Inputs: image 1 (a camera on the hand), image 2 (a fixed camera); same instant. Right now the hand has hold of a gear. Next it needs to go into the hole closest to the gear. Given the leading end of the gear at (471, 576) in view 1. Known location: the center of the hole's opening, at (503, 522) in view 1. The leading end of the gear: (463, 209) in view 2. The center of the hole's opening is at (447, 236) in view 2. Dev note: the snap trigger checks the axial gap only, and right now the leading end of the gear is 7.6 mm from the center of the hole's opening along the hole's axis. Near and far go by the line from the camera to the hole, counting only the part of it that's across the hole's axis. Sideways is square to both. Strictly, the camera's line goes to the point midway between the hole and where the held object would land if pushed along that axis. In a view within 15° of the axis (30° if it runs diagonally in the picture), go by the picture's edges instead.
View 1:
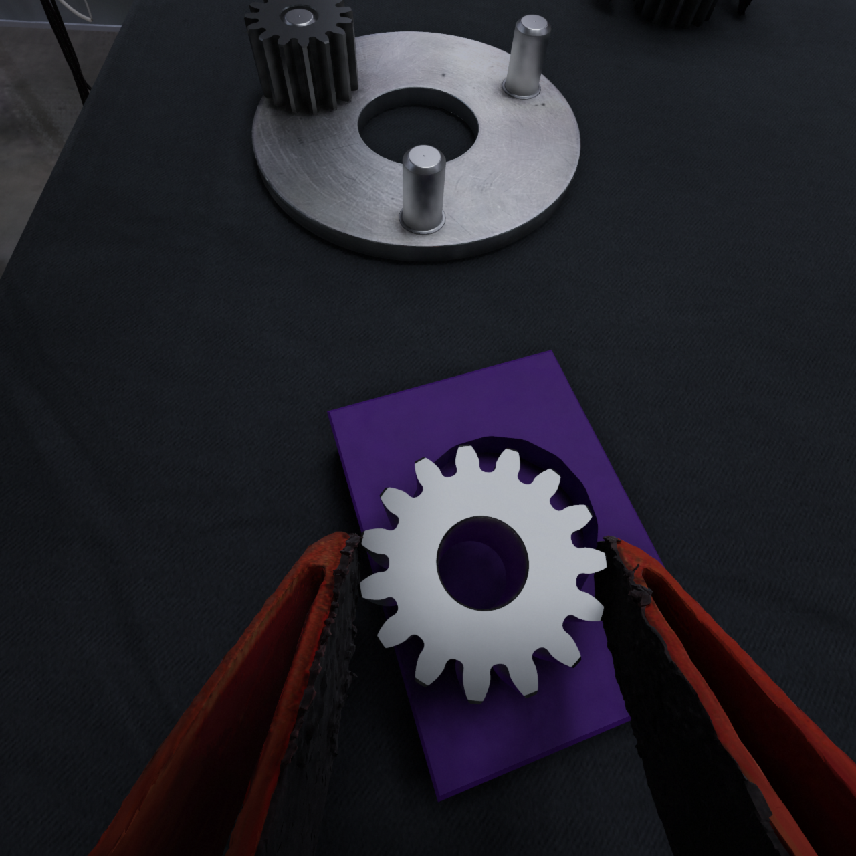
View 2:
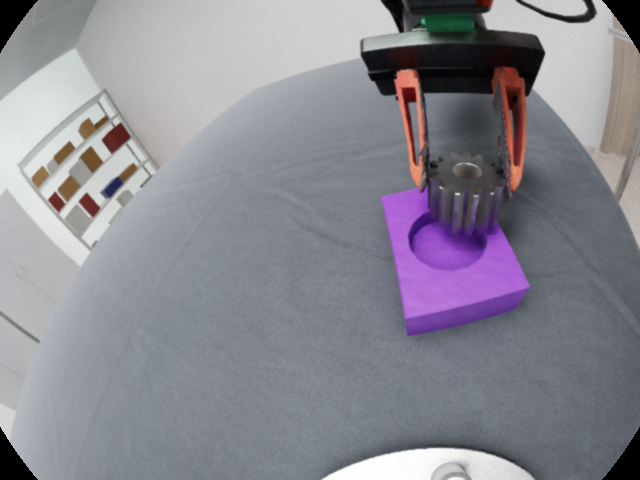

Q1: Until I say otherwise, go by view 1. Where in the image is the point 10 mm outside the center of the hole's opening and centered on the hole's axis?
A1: (511, 511)
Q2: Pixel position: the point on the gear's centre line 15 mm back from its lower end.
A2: (477, 568)
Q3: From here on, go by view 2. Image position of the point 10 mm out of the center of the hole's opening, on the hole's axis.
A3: (448, 223)
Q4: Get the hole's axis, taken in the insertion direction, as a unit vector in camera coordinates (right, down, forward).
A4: [0.34, 0.64, 0.69]
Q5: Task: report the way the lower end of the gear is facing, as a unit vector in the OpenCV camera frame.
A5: [0.28, 0.68, 0.67]
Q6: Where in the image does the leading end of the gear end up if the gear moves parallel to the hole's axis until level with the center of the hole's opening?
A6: (463, 218)
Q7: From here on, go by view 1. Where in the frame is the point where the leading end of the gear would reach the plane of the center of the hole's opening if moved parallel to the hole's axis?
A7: (467, 581)
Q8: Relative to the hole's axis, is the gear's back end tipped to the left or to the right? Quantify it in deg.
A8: Left, 3°
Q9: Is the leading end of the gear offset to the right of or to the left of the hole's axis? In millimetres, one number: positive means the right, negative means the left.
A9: -9.3
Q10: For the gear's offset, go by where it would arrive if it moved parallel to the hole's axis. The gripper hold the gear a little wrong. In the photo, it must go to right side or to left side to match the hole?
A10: Right side
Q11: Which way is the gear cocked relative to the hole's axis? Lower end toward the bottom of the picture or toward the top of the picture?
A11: Up
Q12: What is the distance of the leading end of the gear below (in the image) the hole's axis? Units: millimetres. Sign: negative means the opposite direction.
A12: 13.8
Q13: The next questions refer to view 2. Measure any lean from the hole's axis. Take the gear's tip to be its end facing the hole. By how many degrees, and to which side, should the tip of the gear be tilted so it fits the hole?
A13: 2° to the right
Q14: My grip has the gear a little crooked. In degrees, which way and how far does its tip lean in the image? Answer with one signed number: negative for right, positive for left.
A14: 2°
